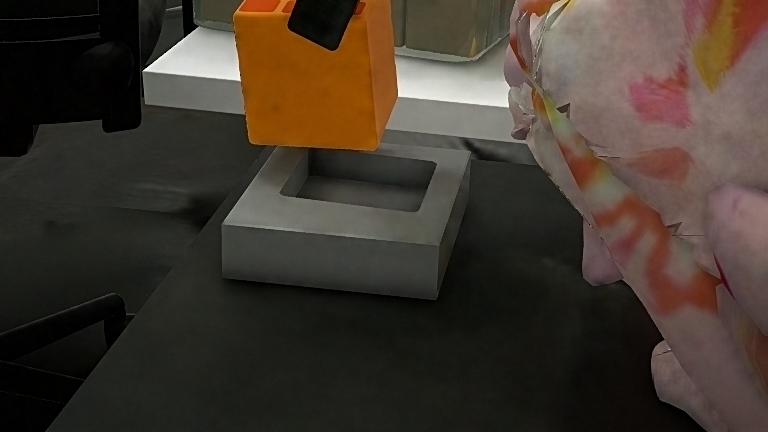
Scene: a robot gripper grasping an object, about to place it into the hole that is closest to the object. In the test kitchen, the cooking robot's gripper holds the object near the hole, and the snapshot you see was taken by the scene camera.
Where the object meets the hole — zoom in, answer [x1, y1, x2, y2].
[120, 0, 460, 340]
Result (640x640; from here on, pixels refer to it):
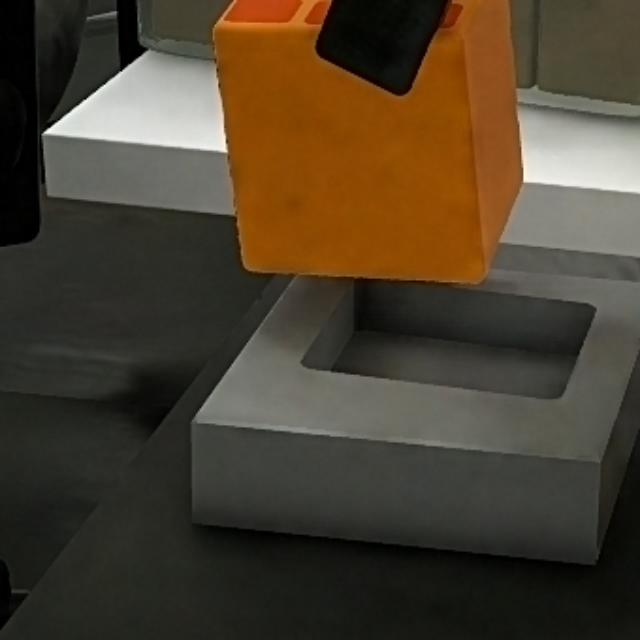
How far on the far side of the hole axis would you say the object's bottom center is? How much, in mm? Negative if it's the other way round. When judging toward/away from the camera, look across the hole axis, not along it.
24.9
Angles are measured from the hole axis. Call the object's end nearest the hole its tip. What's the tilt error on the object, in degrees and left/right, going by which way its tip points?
5° right
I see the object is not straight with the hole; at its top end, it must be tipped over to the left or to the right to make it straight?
It must be tipped to the right.
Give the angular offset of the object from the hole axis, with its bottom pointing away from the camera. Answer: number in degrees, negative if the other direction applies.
4
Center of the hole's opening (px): (453, 334)
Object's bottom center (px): (387, 229)
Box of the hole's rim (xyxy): [292, 276, 601, 399]
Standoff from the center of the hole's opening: 15.1 mm
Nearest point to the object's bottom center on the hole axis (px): (455, 269)
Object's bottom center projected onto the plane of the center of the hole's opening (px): (386, 293)
